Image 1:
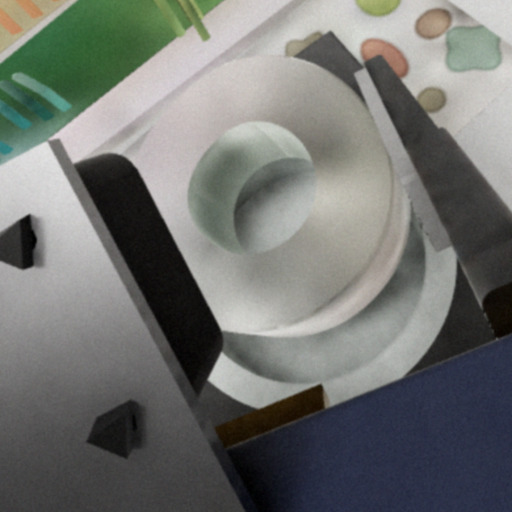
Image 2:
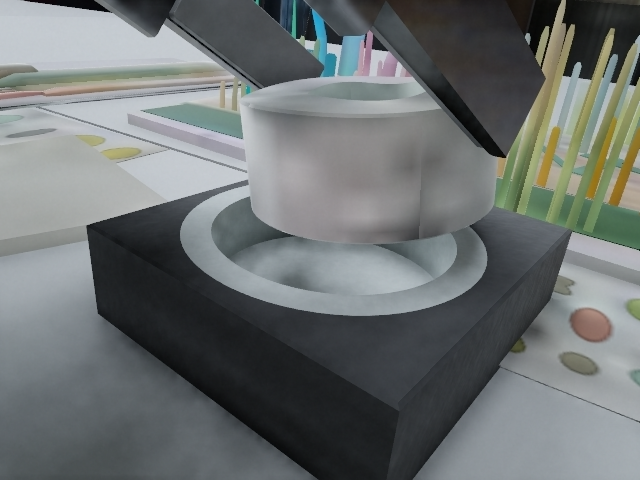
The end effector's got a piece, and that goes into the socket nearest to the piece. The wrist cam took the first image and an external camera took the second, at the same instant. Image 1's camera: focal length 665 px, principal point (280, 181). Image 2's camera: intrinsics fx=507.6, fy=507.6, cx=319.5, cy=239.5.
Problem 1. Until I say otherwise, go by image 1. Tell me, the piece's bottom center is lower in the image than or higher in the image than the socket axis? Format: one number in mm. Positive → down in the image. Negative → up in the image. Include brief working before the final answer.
Bottom at (288, 213), socket at (302, 258)
Gap along the axis ≈ 8.8 mm
Pushed straight in, it lands at (295, 223)
Its miss has a component of 35.6 px up in the image
Scale that way ≈ 3.42 px/mm
Offset = 35.6 / 3.42 = 10.4 mm
So: -10.4

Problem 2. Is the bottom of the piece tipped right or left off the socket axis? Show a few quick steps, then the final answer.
Bottom at (288, 213)
20 mm back along its center line: (263, 196)
If it were straight, that would be at (269, 186)
The difference has a component of 5.9 px left
At about 3.96 px/mm, that's 5.9 / 3.96 = 1.5 mm
Its rear end leans asin(1.5 / 20) = 4° that way, so its bottom points right
So: right

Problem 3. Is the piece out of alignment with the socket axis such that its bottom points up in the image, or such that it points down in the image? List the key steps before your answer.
Bottom at (288, 213)
20 mm back along its center line: (263, 196)
If it were straight, that would be at (269, 186)
The difference has a component of 8.5 px down in the image
At about 3.8 px/mm, that's 8.5 / 3.8 = 2.2 mm
Its rear end leans asin(2.2 / 20) = 6° that way, so its bottom points up in the image
So: up

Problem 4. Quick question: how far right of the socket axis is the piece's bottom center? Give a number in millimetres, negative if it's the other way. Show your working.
Bottom at (288, 213), socket at (302, 258)
Gap along the axis ≈ 8.8 mm
Pushed straight in, it lands at (295, 223)
Its miss has a component of 6.7 px left
Scale that way ≈ 3.49 px/mm
Offset = 6.7 / 3.49 = 1.9 mm
So: -1.9
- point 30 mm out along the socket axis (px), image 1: (275, 224)
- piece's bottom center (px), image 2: (370, 196)
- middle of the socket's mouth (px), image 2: (334, 230)
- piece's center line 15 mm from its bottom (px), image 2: (369, 143)
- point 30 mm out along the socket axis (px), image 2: (345, 121)
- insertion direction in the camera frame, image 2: [-0.08, 0.90, 0.43]
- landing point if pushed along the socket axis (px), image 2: (366, 225)

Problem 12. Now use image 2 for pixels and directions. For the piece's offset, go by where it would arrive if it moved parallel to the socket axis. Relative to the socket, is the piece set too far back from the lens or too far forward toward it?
Too far back from the lens, 6.0 mm.

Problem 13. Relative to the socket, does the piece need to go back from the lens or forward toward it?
Forward toward the lens, 6.0 mm.
